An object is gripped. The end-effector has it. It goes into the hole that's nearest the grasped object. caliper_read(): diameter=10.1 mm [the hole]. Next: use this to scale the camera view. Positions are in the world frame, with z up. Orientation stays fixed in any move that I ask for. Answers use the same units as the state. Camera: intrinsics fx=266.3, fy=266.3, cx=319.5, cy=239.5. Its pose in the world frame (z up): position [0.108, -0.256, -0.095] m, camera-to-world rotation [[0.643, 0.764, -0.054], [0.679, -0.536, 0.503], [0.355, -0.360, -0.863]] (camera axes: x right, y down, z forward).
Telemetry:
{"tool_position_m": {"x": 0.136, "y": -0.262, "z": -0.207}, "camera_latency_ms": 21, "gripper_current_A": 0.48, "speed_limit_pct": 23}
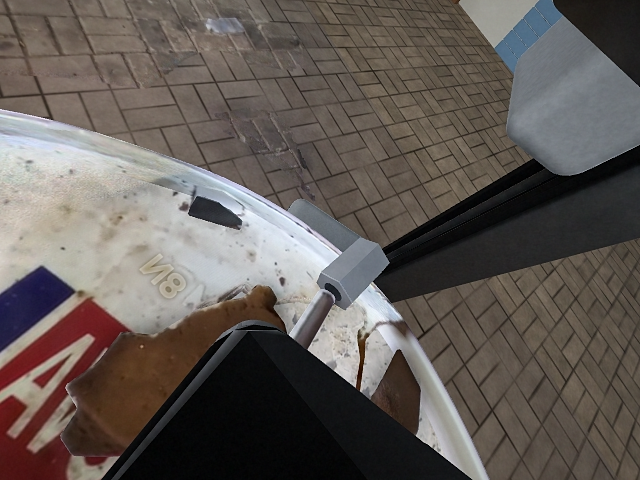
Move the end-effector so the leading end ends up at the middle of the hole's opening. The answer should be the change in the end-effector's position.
{"x": 0.000, "y": 0.002, "z": 0.003}

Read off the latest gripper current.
0.48 A

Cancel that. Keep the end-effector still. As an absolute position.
{"x": 0.136, "y": -0.262, "z": -0.207}
